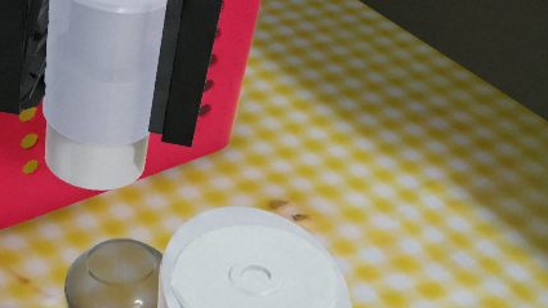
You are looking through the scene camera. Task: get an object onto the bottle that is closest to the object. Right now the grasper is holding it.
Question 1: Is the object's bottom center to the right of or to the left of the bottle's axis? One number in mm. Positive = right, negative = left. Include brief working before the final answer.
Bottom at (95, 159), bottle at (121, 259)
Gap along the axis ≈ 32.2 mm
Pushed straight on, it lands at (100, 262)
Its miss has a component of 21.2 px left
Scale that way ≈ 3.88 px/mm
Offset = 21.2 / 3.88 = 5.5 mm
So: -5.5
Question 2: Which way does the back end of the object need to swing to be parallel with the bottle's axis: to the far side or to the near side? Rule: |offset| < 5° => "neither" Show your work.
Bottom at (95, 159)
30 mm back along its center line: (107, 45)
If it were straight, that would be at (90, 41)
The difference has a component of 3.2 px to the near side
At about 2.12 px/mm, that's 3.2 / 2.12 = 1.5 mm
Its back end leans asin(1.5 / 30) = 3° that way, so its bottom points to the far side
So: neither
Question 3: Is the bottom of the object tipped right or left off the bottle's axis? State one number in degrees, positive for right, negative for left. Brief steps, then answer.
Bottom at (95, 159)
30 mm back along its center line: (107, 45)
If it were straight, that would be at (90, 41)
The difference has a component of 16.8 px right
At about 4.8 px/mm, that's 16.8 / 4.8 = 3.5 mm
Its back end leans asin(3.5 / 30) = 7° that way, so its bottom points left
So: -7
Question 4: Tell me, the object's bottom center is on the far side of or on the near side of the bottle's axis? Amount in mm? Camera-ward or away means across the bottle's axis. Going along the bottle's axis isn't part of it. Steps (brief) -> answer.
Bottom at (95, 159), bottle at (121, 259)
Gap along the axis ≈ 32.2 mm
Pushed straight on, it lands at (100, 262)
Its miss has a component of 1.5 px to the near side
Scale that way ≈ 2.51 px/mm
Offset = 1.5 / 2.51 = 0.6 mm
So: 0.6 mm to the near side
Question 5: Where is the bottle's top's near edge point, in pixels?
(122, 283)
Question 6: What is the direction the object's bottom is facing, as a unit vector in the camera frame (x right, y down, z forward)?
[-0.20, 0.74, 0.64]
